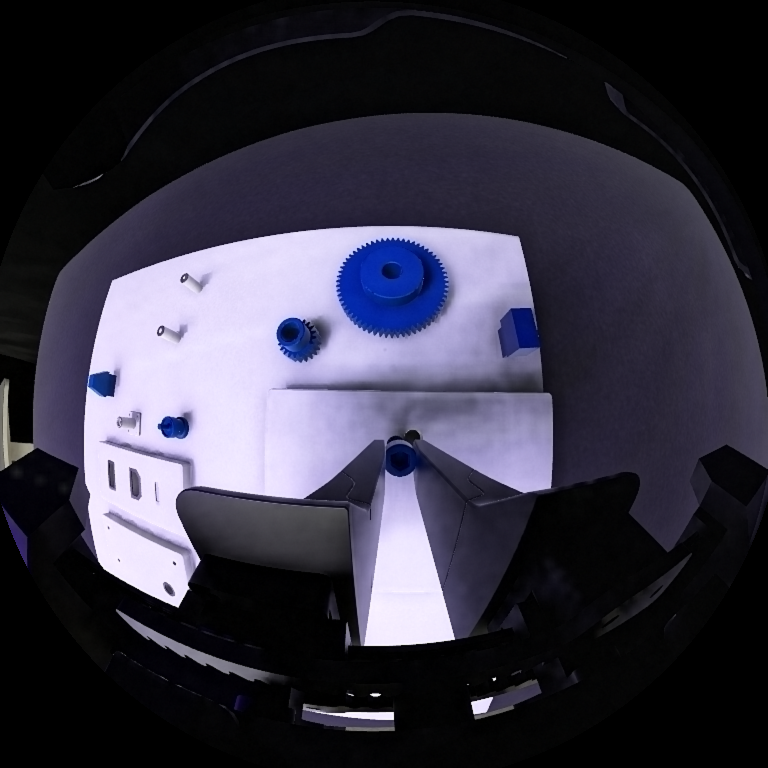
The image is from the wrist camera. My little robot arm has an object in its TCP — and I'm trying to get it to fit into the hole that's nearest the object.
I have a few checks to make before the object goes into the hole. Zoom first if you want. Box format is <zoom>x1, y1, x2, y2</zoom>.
<zoom>340, 400, 440, 500</zoom>
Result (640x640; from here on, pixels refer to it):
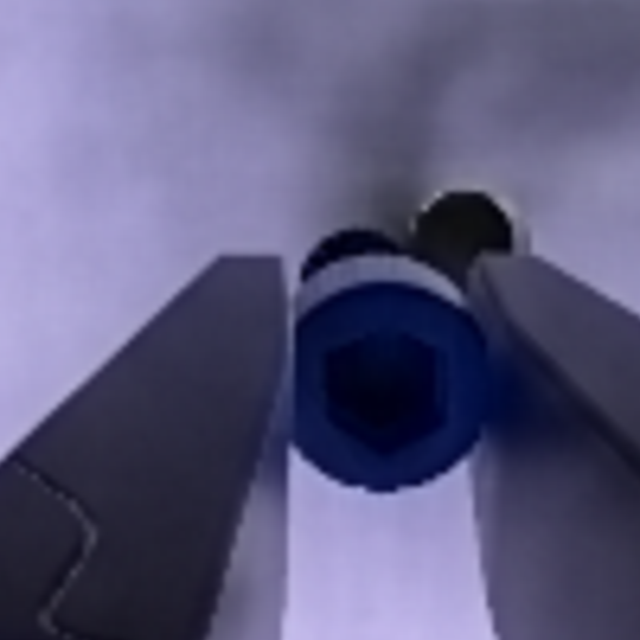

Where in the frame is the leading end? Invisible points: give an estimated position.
(356, 282)

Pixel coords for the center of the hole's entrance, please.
(469, 250)

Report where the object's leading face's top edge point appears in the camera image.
(356, 225)

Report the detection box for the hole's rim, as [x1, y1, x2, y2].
[408, 189, 530, 310]

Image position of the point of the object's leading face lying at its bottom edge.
(355, 338)

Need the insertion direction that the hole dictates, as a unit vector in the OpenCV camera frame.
[0.04, 0.16, 0.99]

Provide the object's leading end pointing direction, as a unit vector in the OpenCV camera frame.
[-0.01, 0.00, 1.00]

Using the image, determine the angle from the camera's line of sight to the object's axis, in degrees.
13

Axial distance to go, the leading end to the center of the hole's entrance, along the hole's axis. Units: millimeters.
Hard to tell when looking along the axis: about 0 to 5 mm. A side view would help.

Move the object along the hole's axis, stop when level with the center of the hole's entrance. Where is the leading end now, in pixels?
(356, 281)

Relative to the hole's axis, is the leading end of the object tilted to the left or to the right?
left

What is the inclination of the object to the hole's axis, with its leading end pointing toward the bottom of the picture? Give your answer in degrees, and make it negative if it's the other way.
-9

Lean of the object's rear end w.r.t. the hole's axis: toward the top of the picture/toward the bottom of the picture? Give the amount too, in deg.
9 deg down

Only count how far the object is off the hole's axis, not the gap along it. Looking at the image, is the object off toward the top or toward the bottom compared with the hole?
It's off toward the bottom of the image.
